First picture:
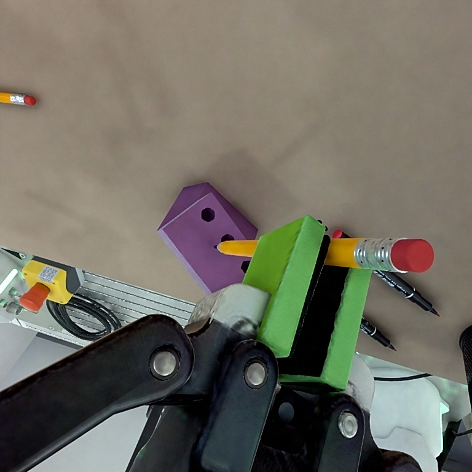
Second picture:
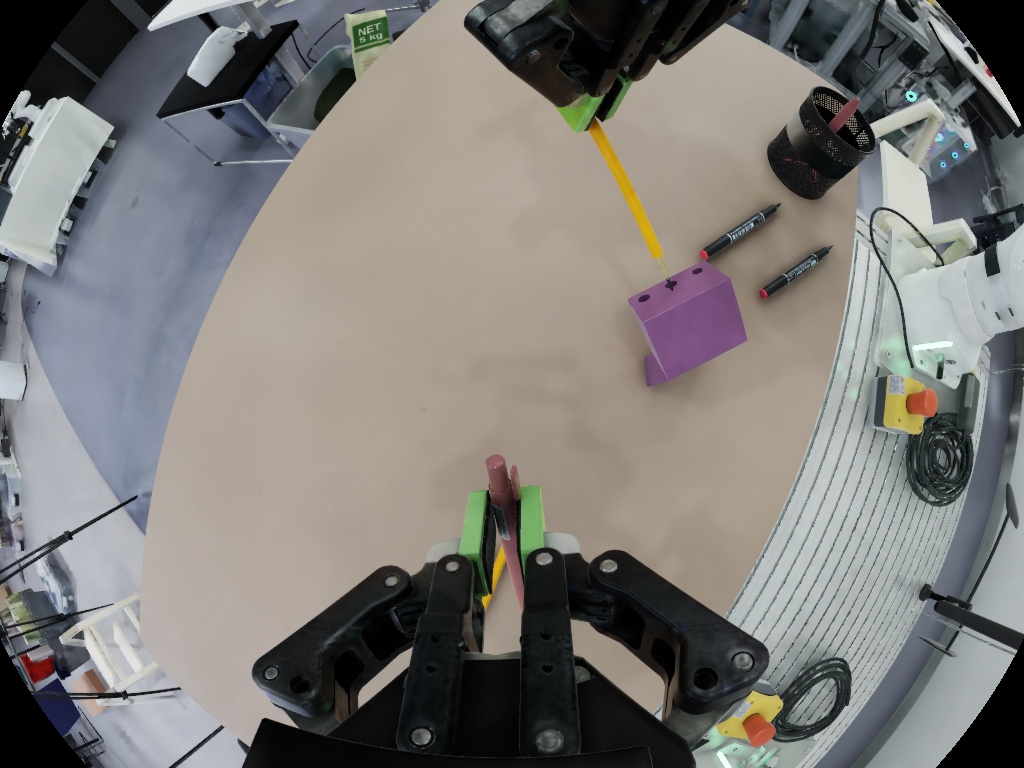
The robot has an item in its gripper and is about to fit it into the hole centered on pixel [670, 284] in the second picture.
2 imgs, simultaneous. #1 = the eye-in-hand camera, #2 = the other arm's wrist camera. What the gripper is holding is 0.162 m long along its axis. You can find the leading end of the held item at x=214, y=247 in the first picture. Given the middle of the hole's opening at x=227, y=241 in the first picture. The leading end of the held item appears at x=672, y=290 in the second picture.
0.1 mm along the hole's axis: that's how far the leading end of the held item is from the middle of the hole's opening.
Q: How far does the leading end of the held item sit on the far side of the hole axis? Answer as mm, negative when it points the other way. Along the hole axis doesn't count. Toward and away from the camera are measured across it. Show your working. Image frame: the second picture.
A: The second picture: leading end at x=672, y=290, hole at x=670, y=284
The first picture: leading end at x=214, y=247, hole at x=227, y=241
Let g be the gap along the axis, d the offset away from the second picture's camera, and s the offset to the right in the second picture
s ≈ -0.5 mm
In the second picture it looks -4.0 mm out along the axis: 0.89 g + 0.45 d = -4.0
In the first picture it looks -8.1 mm out along the axis: 0.26 g + 0.87 d + 0.42 s = -8.1
Solving: g = 0.1 mm, d = -9.1 mm
Final answer: -9.1
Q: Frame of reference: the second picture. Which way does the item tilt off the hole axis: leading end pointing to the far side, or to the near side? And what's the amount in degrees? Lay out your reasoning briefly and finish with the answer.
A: Leading end at x=672, y=290
50 mm back along its center line: x=642, y=220
If it were straight, that would be at x=641, y=221
The difference has a component of 0.5 px to the far side
At about 0.49 px/mm, that's 0.5 / 0.49 = 1.0 mm
Its tail end leans asin(1.0 / 50) = 1° that way, so its leading end points to the near side
Final answer: 1° to the near side
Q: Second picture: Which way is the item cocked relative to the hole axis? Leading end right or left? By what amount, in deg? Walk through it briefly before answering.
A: Leading end at x=672, y=290
50 mm back along its center line: x=642, y=220
If it were straight, that would be at x=641, y=221
The difference has a component of 0.8 px right
At about 1.65 px/mm, that's 0.8 / 1.65 = 0.5 mm
Its tail end leans asin(0.5 / 50) = 1° that way, so its leading end points left
Final answer: 1° left
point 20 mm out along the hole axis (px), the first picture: x=236, y=241
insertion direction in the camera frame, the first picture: [-0.28, 0.02, 0.96]
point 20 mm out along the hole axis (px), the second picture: x=659, y=258
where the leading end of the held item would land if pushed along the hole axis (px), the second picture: x=672, y=290
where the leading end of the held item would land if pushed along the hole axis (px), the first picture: x=214, y=247
